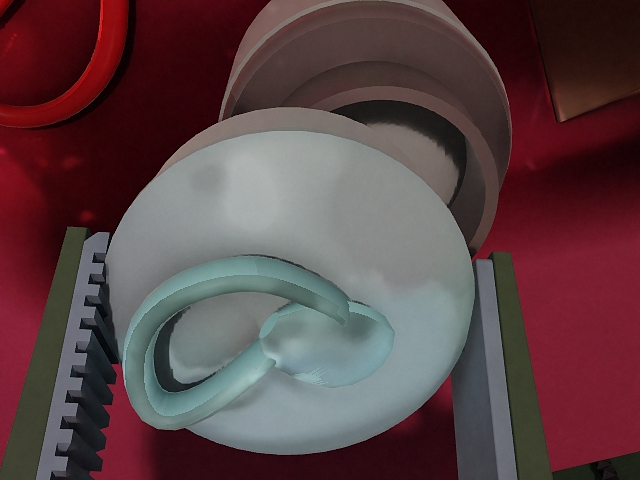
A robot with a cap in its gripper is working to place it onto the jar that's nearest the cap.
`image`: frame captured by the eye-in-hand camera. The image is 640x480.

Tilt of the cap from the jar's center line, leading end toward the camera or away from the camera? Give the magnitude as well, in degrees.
away, 5°

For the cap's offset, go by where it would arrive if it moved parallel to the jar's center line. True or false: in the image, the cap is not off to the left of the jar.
False

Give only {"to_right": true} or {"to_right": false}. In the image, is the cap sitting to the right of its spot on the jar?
{"to_right": false}
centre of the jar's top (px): (376, 205)
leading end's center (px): (290, 256)
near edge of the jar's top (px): (369, 85)
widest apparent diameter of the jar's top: 248 px
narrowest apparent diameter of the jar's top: 217 px
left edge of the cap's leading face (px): (138, 271)
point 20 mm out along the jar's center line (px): (385, 250)
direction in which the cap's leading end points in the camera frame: [-0.03, -0.42, 0.91]
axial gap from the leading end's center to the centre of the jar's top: 19.2 mm
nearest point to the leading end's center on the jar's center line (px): (385, 248)
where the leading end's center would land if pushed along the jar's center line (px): (291, 213)
